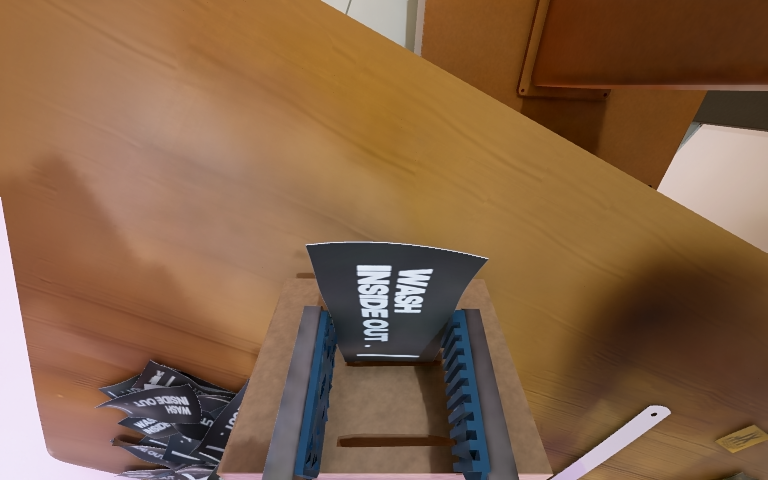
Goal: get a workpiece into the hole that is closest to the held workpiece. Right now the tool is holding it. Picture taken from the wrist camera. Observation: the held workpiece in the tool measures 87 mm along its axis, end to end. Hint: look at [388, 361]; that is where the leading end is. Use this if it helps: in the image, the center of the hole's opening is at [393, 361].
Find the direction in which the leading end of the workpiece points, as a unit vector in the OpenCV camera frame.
[0.00, 0.62, 0.79]
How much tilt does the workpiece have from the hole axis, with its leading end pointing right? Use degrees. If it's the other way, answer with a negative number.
-1
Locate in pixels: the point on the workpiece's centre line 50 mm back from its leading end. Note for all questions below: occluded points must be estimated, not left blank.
[391, 316]
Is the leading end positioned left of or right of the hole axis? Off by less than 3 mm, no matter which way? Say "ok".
ok
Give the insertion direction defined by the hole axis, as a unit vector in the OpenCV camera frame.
[0.00, 0.77, 0.64]
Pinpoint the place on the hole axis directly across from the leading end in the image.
[393, 361]
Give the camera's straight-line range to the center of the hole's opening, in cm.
14.2 cm
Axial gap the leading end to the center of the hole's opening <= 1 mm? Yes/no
Yes
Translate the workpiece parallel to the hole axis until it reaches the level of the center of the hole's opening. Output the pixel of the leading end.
[388, 361]
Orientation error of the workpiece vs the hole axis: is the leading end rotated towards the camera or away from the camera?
Away
